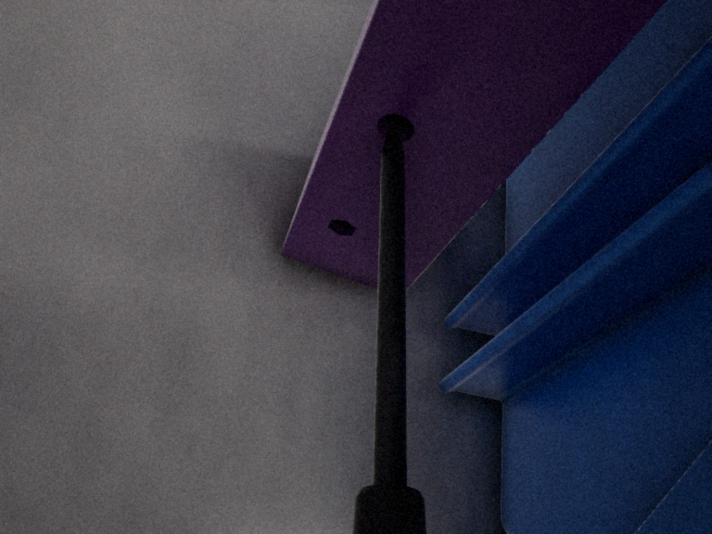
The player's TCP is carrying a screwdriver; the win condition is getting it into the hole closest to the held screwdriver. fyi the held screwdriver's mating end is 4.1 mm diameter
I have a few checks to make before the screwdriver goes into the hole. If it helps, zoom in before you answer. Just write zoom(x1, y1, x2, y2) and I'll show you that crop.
zoom(300, 90, 470, 260)
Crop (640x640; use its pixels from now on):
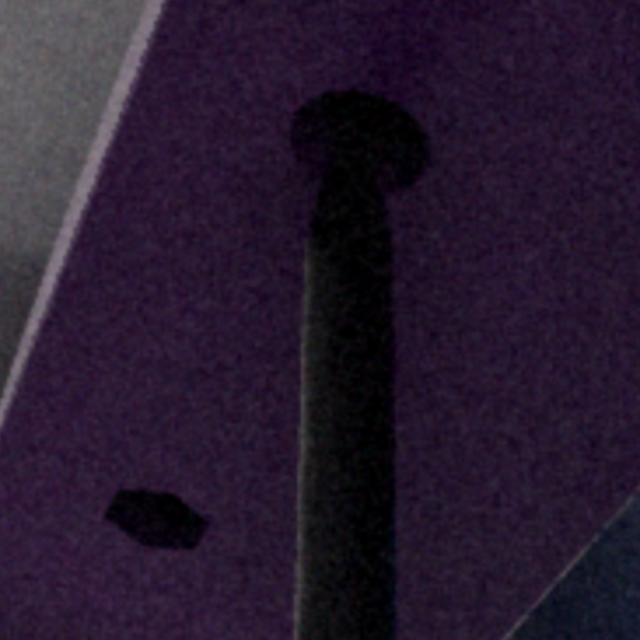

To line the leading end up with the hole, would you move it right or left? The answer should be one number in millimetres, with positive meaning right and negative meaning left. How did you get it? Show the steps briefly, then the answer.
Leading end at [350, 157], hole at [359, 144]
Gap along the axis ≈ 0.7 mm
Pushed straight in, it lands at [353, 146]
Its miss has a component of 5.6 px left
Scale that way ≈ 20.59 px/mm
Offset = 5.6 / 20.59 = 0.3 mm
=> +0.3

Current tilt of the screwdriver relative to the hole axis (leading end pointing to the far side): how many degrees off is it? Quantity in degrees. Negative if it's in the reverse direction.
+7

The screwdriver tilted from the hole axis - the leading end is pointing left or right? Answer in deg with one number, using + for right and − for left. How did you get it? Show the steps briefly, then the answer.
Leading end at [350, 157]
20 mm back along its center line: [347, 468]
If it were straight, that would be at [260, 488]
The difference has a component of 78.0 px right
At about 22.89 px/mm, that's 78.0 / 22.89 = 3.4 mm
Its tail end leans asin(3.4 / 20) = 10° that way, so its leading end points left
=> -10

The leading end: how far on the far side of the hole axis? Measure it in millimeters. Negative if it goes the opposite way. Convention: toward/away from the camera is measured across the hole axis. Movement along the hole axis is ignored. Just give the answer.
+0.2

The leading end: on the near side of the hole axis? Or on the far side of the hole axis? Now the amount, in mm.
0.2 mm to the far side
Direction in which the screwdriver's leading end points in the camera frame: [0.04, -0.80, 0.59]
